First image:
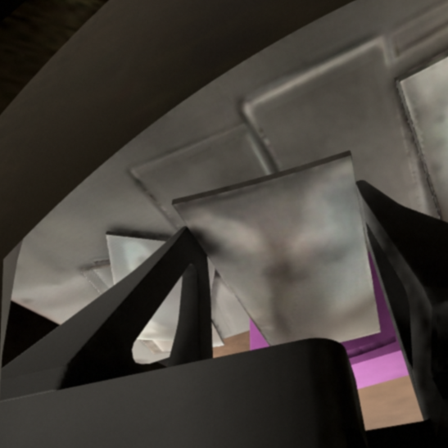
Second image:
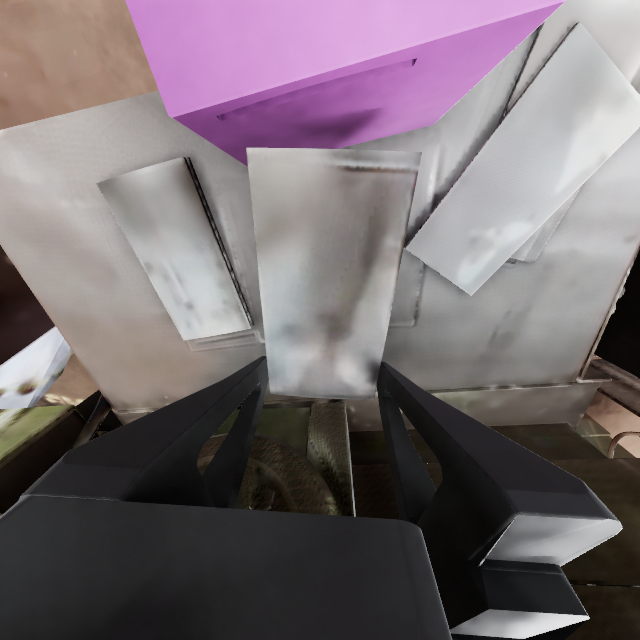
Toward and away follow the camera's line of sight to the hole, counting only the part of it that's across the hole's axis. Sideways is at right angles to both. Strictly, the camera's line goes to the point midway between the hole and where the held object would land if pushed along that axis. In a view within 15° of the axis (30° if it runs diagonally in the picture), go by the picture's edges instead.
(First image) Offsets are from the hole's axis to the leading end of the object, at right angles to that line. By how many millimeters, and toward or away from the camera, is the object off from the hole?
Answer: 5.6 mm away from the camera.

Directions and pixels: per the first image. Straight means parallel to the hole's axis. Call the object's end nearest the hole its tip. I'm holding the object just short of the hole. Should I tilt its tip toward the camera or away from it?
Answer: Toward the camera.

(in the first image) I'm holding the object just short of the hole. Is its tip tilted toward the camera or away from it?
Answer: Away from the camera.

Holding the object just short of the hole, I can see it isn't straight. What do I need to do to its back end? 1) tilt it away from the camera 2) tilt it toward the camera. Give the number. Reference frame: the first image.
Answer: 1

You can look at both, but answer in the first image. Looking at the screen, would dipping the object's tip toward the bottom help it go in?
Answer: No

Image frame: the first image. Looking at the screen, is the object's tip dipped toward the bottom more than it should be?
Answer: Yes

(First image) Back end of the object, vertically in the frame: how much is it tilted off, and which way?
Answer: 11°, up
